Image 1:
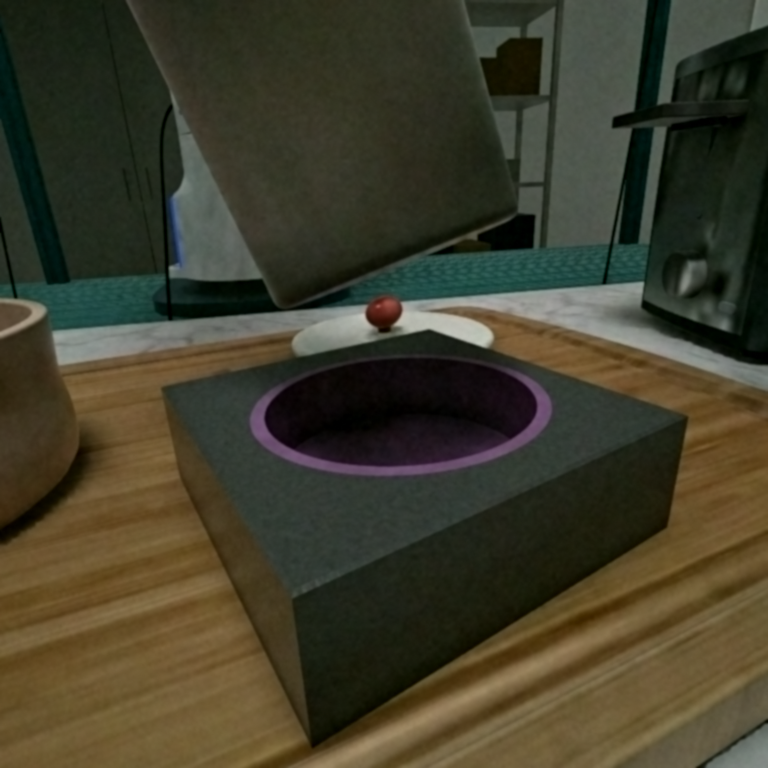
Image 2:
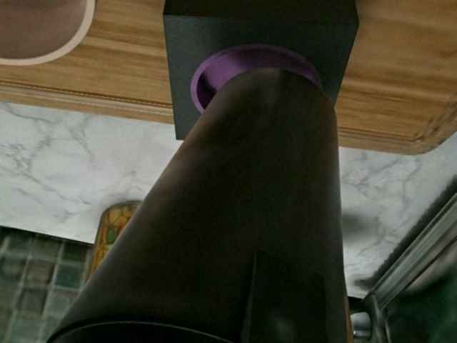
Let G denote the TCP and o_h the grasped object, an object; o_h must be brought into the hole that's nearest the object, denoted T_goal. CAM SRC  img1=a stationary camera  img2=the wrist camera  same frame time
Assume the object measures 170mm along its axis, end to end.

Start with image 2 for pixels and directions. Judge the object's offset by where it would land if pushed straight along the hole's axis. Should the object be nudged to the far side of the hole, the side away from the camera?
Yes

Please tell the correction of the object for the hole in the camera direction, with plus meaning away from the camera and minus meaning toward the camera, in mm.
+12 mm

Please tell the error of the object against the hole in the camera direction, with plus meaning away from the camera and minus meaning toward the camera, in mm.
-12 mm

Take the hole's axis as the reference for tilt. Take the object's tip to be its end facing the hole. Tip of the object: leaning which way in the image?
Right

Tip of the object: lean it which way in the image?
Left

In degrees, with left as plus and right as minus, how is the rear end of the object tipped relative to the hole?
+9.4°

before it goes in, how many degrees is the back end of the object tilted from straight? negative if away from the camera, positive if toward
+19.3°

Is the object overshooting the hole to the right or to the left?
right
